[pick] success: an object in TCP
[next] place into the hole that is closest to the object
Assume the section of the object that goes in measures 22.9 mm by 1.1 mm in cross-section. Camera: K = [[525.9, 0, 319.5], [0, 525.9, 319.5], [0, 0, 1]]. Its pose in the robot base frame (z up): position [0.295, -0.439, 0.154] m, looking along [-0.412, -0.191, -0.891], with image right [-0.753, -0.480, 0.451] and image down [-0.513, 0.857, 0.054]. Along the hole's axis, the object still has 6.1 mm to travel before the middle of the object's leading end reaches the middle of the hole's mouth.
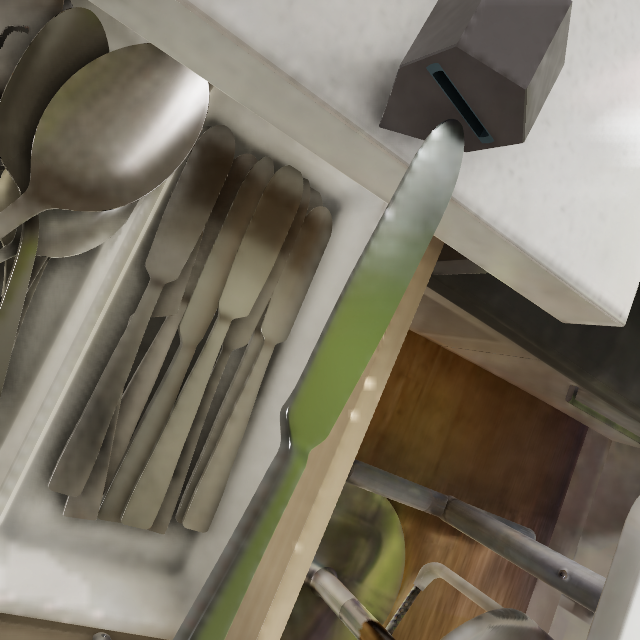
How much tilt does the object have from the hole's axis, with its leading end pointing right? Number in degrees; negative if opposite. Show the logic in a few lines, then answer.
Leading end at (461, 126)
50 mm back along its center line: (384, 274)
If it were straight, that would be at (379, 276)
The difference has a component of 3.4 px right
At about 3.85 px/mm, that's 3.4 / 3.85 = 0.9 mm
Its back end leans asin(0.9 / 50) = 1° that way, so its leading end points left
=> -1
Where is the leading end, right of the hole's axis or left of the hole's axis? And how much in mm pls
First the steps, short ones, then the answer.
Leading end at (461, 126), hole at (461, 105)
Gap along the axis ≈ 6.1 mm
Pushed straight in, it lands at (470, 109)
Its miss has a component of 9.4 px right
Scale that way ≈ 3.54 px/mm
Offset = 9.4 / 3.54 = 2.7 mm
=> 2.7 mm right
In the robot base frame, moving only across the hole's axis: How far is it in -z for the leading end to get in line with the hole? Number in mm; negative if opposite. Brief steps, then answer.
Move right ≈ -2.7 mm, along [-0.89, 0.00, 0.46]
Move away from the camera ≈ 0.2 mm, along [-0.46, 0.00, -0.89]
z: -2.7 × 0.46 + 0.2 × -0.89 = -1.4 mm
=> 1.4
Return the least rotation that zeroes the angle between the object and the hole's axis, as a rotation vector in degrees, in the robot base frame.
[-3, 0, 1]
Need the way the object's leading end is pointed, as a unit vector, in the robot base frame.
[-0.01, -1.00, -0.06]
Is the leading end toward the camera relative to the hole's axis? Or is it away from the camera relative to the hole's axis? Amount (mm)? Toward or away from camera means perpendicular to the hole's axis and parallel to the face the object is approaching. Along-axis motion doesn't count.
0.2 mm toward
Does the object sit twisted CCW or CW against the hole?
It sits twisted 16° CW.
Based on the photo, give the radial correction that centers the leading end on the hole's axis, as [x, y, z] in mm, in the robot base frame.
[2.2, 0.0, -1.4]
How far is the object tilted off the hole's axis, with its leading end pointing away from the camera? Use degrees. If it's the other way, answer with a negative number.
3
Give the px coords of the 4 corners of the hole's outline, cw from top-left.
(431, 73), (441, 69), (489, 136), (479, 138)
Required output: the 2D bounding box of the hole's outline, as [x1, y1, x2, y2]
[431, 69, 489, 138]
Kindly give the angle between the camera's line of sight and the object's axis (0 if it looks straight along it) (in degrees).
52
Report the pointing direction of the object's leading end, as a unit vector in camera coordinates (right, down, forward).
[0.46, -0.85, 0.25]
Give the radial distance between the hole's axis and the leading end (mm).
2.7
